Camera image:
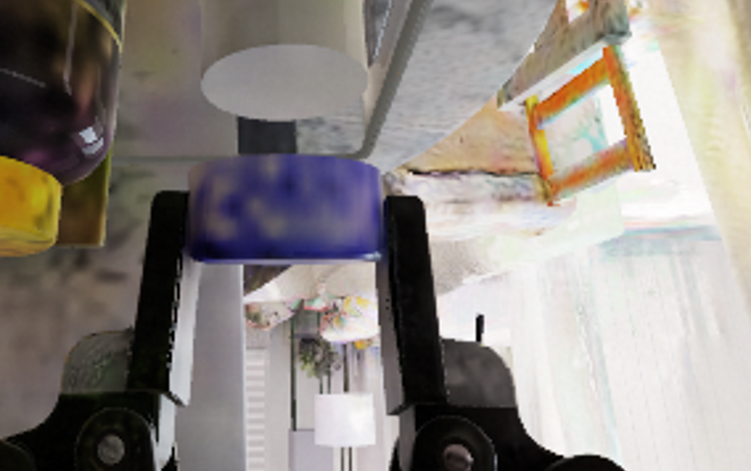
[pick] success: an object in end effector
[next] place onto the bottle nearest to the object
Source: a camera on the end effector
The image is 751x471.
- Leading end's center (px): [284, 172]
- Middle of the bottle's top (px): [283, 87]
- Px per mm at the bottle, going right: 4.8
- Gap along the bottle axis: 19 mm
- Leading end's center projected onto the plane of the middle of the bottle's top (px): [283, 87]
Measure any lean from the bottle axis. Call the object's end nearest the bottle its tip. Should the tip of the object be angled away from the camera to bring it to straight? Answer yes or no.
yes
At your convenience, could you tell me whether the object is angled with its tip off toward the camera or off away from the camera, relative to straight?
Toward
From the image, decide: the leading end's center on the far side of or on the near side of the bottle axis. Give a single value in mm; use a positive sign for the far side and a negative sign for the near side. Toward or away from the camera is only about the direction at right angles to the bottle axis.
0
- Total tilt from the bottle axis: 8°
